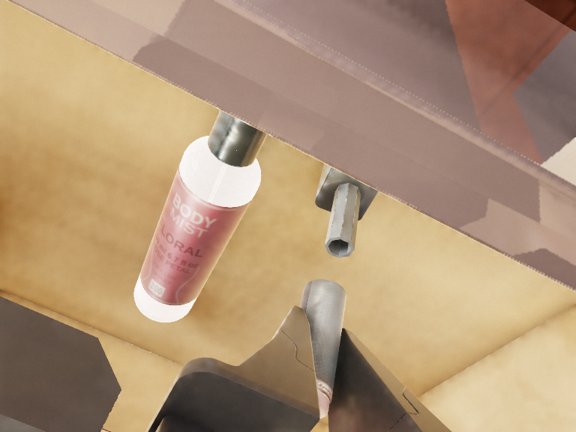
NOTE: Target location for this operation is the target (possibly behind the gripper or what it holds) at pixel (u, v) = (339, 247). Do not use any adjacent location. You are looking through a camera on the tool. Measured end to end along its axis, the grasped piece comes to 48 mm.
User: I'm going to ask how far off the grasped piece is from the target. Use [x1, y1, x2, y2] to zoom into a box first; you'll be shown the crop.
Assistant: [260, 210, 430, 380]
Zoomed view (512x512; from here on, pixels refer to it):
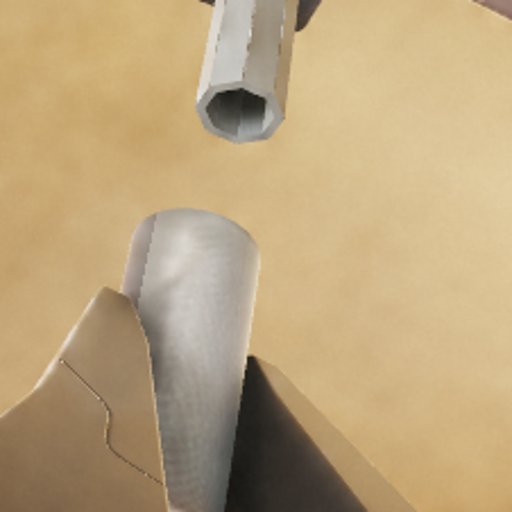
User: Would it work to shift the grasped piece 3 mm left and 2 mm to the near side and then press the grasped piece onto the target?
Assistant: Not yet. That move goes the wrong way. Move the grasped piece 3 mm right and 2 mm to the near side. Then guide it straight on.
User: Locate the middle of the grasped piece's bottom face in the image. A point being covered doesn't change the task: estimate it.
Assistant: (195, 251)
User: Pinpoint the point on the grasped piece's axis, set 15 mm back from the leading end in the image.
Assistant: (178, 346)
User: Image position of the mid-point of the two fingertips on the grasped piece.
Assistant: (182, 348)
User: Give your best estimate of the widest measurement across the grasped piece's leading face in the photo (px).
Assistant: 131 px
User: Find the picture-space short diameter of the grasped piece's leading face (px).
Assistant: 81 px
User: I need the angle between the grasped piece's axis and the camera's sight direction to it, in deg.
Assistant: 52°
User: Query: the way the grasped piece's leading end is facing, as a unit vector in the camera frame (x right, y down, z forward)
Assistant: [0.20, -0.65, 0.73]
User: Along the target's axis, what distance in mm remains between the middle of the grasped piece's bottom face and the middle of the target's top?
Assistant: 25 mm
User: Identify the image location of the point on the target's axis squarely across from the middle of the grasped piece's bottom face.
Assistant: (218, 247)
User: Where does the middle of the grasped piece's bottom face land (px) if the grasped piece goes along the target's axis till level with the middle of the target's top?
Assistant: (218, 117)
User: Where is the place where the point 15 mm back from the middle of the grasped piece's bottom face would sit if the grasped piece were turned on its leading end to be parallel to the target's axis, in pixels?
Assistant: (179, 345)
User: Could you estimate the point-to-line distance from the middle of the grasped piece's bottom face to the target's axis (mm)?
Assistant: 3 mm
